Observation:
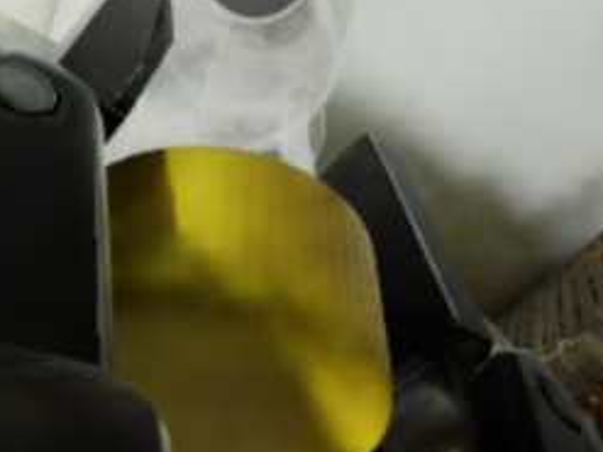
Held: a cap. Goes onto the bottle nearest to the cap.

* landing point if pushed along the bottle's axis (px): (221, 184)
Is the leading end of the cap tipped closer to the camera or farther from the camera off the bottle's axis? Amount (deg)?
closer, 0.4°
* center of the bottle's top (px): (205, 206)
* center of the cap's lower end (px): (210, 268)
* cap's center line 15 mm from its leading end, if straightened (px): (195, 398)
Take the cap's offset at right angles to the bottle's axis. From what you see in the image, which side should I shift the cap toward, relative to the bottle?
The left
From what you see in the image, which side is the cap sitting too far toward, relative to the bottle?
The right
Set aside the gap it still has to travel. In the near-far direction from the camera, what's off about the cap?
It's too near the camera.
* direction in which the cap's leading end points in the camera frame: [0.09, -0.61, 0.79]
